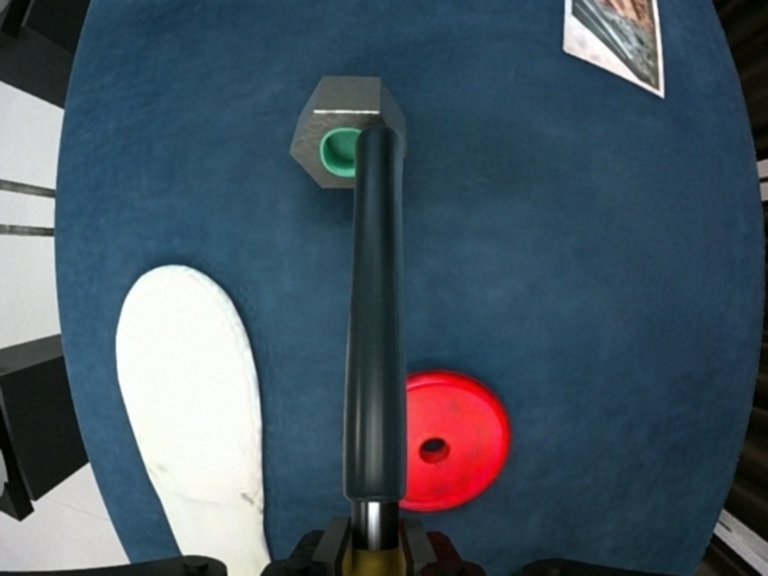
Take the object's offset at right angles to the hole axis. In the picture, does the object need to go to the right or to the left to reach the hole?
It needs to go to the left.

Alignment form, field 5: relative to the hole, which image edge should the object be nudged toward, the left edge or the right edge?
Left edge

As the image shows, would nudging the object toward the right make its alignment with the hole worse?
Yes

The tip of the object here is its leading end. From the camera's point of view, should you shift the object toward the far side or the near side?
The far side

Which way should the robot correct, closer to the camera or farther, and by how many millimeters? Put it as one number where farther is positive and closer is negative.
+10 mm

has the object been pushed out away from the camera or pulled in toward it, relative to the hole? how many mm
pulled in toward the camera, 10 mm

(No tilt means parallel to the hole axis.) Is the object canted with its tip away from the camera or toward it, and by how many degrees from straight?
Tip toward the camera, 2°
